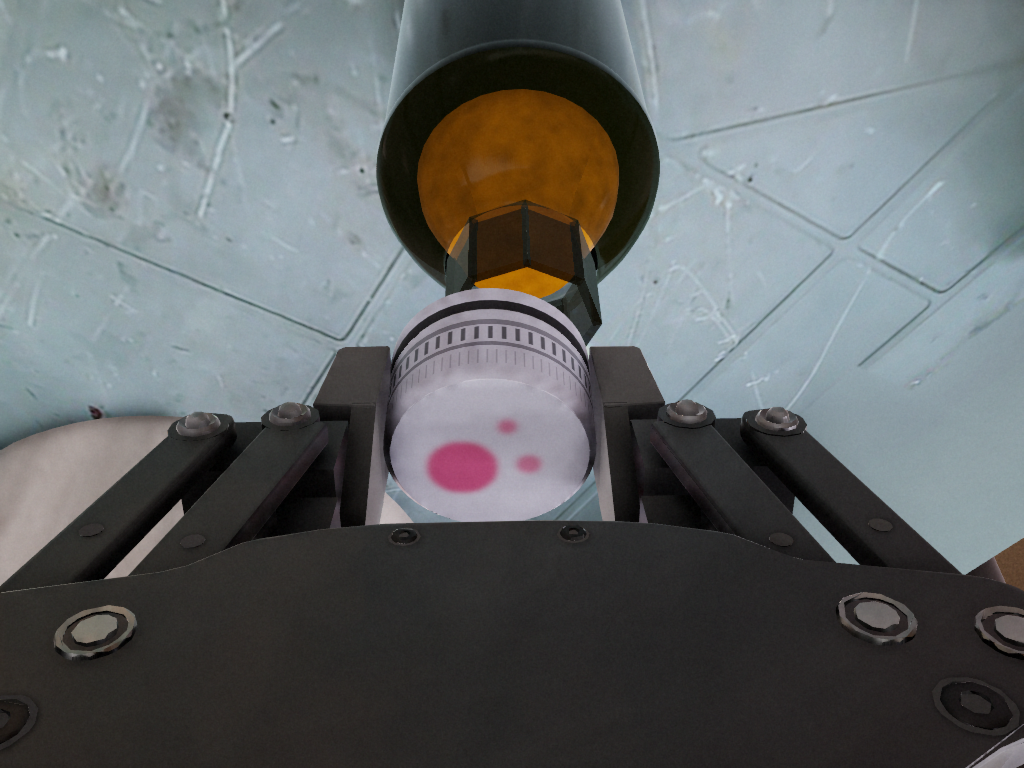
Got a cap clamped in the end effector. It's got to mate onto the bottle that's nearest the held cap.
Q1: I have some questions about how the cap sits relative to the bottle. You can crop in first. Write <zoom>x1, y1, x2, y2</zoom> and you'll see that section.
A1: <zoom>340, 220, 670, 550</zoom>
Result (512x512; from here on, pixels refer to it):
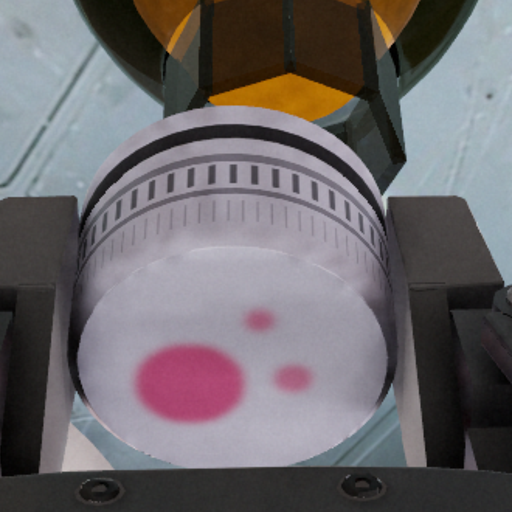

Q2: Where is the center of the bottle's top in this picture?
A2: (283, 157)

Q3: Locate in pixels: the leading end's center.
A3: (233, 233)

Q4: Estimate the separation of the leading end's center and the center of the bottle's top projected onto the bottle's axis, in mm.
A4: 7.0

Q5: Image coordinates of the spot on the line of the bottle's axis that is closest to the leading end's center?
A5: (285, 206)

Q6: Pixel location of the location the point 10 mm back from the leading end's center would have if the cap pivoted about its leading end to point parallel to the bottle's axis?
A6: (233, 310)

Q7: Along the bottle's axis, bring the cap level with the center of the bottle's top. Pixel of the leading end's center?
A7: (233, 183)

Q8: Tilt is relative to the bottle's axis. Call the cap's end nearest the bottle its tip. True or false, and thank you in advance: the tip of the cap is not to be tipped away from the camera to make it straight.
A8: True

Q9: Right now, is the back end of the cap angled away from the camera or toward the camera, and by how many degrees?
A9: Toward the camera, 5.9 degrees

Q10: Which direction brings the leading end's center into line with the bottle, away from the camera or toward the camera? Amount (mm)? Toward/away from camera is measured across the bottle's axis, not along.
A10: 3.4 mm toward

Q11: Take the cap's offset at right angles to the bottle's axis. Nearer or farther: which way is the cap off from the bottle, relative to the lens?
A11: Farther

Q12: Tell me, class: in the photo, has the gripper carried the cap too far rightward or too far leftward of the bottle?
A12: It has carried it too far leftward.

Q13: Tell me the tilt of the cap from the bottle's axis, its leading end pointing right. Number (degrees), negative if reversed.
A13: 0.1
